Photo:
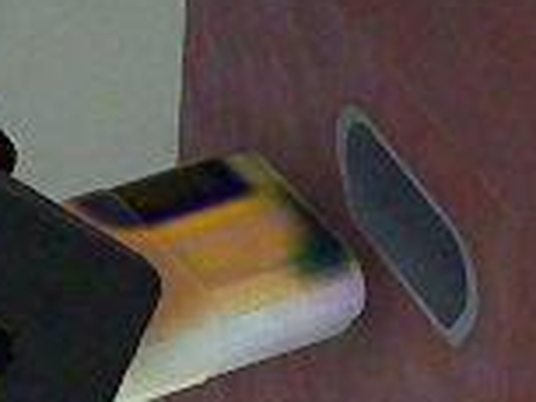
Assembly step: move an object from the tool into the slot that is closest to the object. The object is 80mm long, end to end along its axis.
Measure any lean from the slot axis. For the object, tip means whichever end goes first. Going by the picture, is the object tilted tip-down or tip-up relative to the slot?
tip-up
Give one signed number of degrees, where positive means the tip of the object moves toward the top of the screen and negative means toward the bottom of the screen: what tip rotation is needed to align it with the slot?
-4
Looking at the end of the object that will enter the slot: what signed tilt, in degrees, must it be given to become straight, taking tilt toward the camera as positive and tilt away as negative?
4°
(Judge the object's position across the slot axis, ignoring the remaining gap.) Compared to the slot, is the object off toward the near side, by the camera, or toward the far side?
Toward the far side, 16 mm.
